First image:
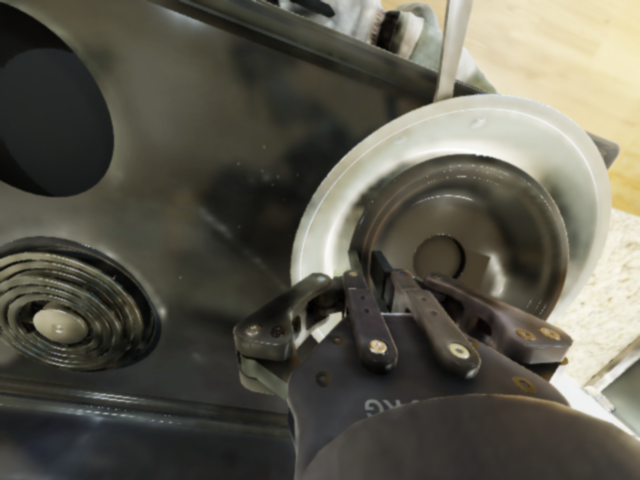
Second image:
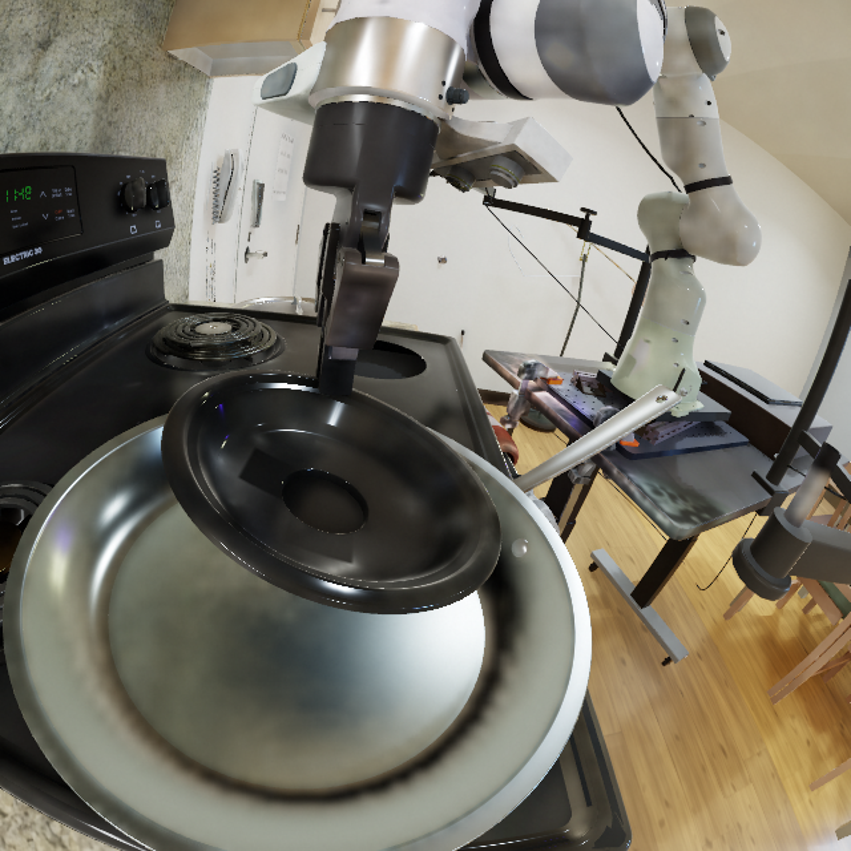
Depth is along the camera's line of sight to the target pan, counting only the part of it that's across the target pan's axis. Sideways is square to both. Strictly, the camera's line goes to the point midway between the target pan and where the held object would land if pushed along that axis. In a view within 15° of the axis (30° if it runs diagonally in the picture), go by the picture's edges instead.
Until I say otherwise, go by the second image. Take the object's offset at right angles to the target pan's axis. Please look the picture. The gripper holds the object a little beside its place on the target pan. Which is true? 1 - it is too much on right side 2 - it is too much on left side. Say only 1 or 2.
1
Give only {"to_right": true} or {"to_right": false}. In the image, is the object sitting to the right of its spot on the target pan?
{"to_right": true}
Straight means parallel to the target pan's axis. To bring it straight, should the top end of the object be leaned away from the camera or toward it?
Lean it 1.6 degrees toward the camera.
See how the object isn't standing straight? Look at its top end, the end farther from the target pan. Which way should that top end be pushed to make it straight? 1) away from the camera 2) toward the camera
2
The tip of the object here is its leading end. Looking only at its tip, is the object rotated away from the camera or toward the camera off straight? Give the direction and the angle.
Toward the camera, 1.6°
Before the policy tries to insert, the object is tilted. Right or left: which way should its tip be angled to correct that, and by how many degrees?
Right, 15.6 degrees
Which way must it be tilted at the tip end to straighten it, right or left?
right
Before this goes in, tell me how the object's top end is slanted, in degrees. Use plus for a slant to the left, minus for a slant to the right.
-15.6°
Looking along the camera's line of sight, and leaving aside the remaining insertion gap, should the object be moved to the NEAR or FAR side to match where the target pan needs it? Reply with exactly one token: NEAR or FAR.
NEAR
